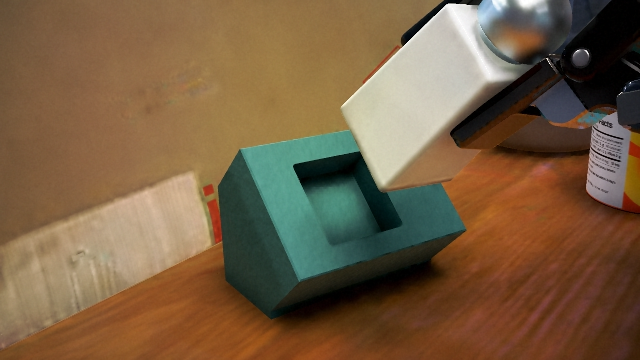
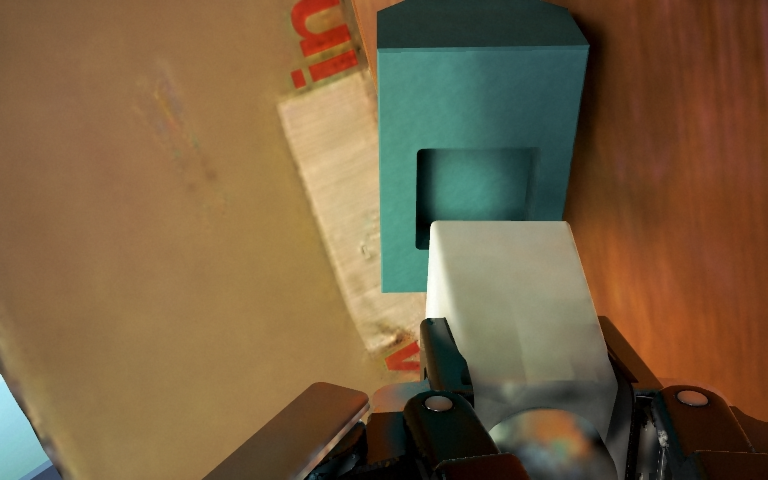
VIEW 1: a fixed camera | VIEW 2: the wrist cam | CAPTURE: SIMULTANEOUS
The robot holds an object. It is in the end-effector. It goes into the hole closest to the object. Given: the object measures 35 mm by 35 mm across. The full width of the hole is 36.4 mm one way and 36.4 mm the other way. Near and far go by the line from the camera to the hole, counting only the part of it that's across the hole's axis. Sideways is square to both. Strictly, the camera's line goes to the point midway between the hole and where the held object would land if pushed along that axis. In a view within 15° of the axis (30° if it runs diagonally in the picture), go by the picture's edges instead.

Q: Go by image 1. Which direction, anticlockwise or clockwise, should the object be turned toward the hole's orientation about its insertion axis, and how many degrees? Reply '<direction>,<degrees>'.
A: anticlockwise,2
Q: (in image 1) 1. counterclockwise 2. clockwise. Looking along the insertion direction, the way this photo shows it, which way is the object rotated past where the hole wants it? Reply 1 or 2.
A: 2
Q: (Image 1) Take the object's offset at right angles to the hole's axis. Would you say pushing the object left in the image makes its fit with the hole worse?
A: No
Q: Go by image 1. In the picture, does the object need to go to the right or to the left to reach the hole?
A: It needs to go to the left.
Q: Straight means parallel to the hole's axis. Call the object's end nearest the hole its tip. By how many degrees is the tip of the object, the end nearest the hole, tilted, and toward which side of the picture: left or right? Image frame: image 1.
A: 3° to the left
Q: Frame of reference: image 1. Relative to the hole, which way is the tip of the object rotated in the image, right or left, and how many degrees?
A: Left, 3 degrees
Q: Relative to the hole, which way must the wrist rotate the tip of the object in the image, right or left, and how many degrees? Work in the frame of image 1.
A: Right, 3 degrees
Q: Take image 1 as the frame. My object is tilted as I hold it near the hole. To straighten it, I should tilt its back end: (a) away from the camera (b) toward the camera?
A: b
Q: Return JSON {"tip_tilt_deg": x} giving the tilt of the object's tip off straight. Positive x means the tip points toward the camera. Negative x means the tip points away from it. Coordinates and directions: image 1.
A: {"tip_tilt_deg": 4}
